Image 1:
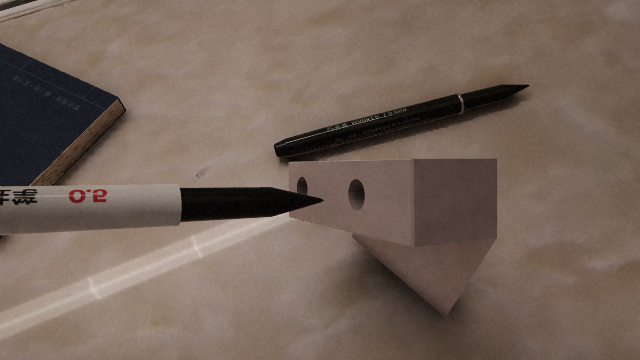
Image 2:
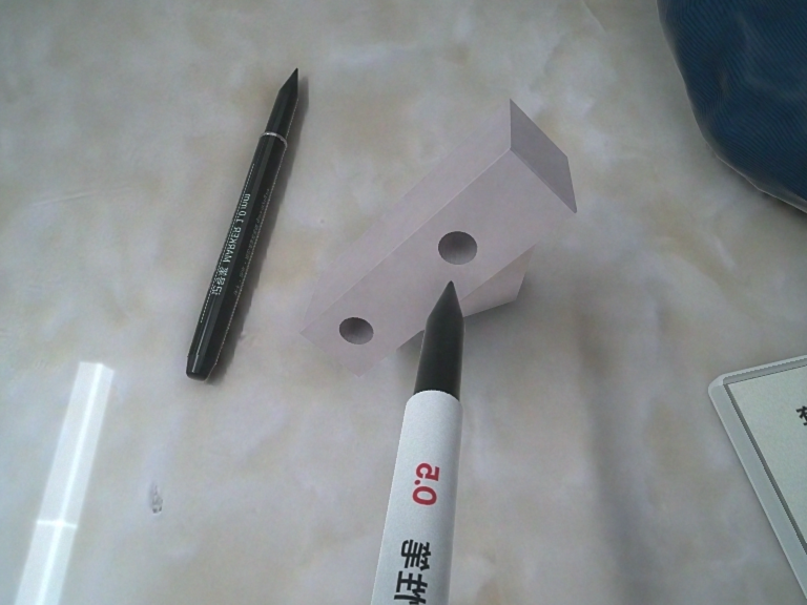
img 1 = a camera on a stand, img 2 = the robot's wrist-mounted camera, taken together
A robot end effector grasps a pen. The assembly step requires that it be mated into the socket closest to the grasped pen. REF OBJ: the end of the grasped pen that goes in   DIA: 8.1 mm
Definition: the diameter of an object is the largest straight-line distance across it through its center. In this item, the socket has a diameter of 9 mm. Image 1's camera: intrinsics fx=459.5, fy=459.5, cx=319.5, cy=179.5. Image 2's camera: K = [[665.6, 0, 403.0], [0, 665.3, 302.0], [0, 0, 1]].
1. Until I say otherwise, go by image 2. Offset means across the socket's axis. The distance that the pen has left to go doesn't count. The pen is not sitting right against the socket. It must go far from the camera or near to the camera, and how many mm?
Near to the camera, by 2.9 mm.
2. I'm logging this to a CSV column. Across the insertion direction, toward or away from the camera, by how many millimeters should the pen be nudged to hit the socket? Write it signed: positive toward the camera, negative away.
2.9
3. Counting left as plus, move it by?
-0.7 mm
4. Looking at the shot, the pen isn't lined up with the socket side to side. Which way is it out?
Left
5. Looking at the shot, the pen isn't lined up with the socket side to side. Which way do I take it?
Right
